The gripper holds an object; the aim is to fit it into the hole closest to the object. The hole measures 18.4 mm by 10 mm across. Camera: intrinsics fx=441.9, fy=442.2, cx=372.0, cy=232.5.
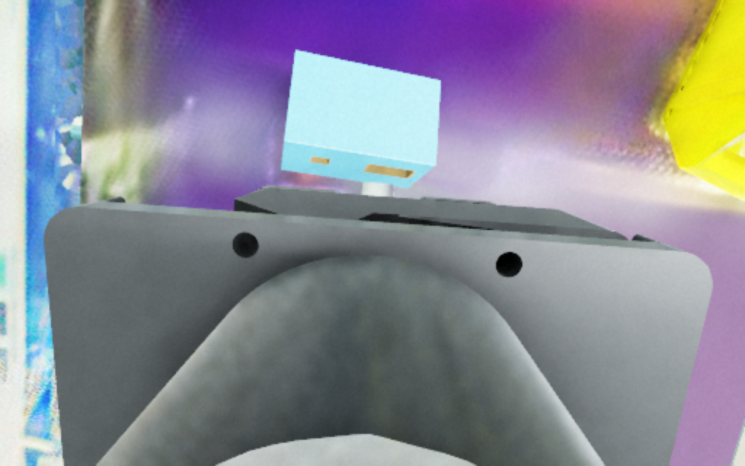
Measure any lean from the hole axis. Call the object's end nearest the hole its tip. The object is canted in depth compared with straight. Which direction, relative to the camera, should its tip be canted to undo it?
Toward the camera
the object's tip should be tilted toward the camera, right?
yes
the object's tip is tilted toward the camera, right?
no
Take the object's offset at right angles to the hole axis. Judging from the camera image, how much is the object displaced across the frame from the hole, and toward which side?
4 mm toward the left
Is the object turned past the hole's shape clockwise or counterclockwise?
counterclockwise
